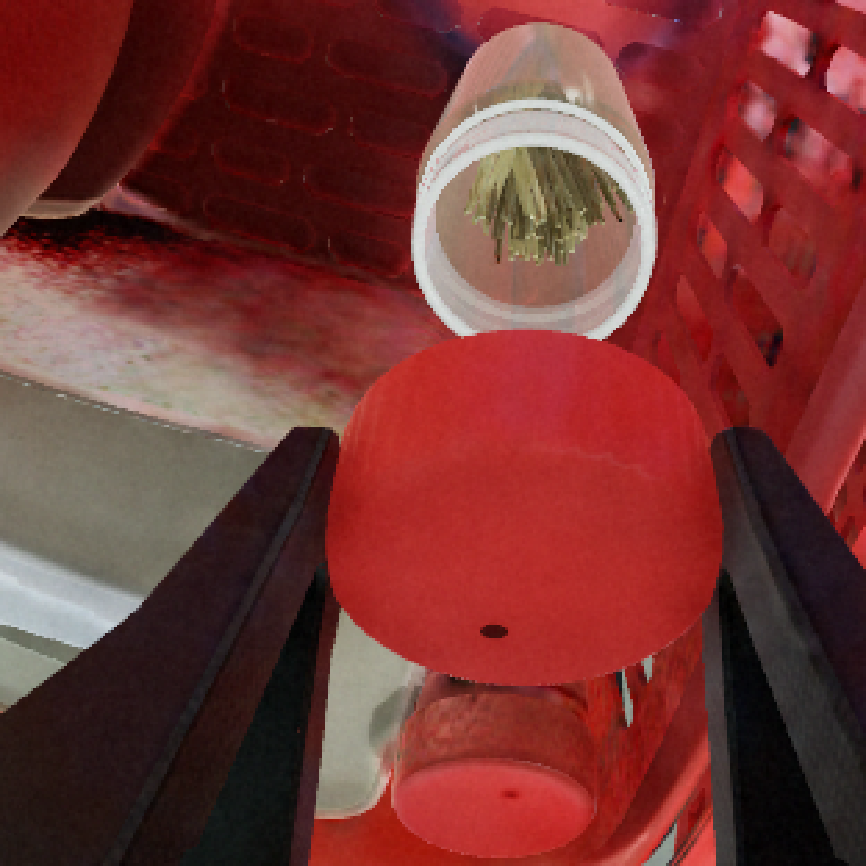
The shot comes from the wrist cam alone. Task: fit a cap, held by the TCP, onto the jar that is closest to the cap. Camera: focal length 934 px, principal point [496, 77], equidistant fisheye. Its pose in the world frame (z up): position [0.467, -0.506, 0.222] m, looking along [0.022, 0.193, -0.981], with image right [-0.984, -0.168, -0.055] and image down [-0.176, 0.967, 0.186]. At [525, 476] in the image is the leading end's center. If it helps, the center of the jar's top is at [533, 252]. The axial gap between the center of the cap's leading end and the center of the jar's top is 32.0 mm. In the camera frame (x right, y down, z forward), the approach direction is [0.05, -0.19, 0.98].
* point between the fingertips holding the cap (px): [525, 464]
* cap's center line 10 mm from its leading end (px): [523, 538]
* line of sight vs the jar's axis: 21°
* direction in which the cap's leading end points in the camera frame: [0.04, -0.34, 0.94]
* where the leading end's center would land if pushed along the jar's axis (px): [531, 351]
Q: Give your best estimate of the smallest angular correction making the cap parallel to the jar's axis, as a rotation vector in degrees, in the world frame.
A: [9, 2, 0]
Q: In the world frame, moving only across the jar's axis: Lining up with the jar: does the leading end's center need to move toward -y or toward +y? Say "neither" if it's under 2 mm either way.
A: -y
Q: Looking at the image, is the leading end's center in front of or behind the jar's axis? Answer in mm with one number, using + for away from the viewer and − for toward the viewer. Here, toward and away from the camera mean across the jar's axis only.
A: 15.7
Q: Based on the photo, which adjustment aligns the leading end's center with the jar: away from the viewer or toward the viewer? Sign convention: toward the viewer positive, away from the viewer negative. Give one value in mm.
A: 15.7
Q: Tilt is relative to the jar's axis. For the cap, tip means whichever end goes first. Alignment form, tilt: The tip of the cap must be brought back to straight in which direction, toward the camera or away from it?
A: The tip must be brought back 9° away from the camera.
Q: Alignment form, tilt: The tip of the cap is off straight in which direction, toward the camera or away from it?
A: The tip is off straight by 9° toward the camera.
